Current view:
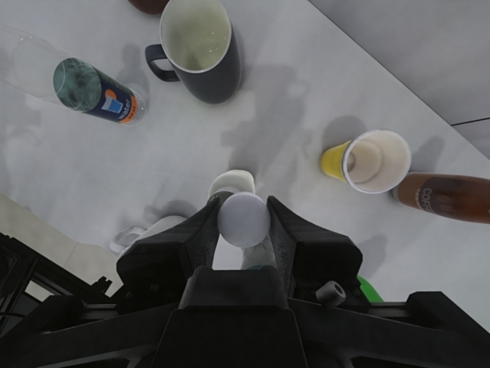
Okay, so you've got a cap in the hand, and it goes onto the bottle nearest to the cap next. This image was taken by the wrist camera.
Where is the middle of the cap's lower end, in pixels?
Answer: [244, 215]

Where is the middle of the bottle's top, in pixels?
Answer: [225, 210]

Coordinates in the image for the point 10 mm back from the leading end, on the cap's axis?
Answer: [244, 218]

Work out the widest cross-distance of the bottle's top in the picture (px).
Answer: 40 px

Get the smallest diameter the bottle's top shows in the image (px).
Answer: 37 px

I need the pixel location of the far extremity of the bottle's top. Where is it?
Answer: [219, 228]

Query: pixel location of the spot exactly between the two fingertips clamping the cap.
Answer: [244, 206]

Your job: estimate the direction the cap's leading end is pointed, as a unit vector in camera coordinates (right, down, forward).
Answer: [0.01, -0.05, 1.00]

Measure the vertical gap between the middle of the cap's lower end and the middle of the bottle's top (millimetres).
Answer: 3 mm

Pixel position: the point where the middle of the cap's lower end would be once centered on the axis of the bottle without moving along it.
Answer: [224, 211]

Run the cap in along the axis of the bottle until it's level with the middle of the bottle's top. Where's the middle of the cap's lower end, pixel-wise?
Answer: [244, 214]

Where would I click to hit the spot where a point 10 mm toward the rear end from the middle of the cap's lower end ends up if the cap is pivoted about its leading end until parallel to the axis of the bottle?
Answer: [243, 220]

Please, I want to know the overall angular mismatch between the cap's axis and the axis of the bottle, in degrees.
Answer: 6 degrees
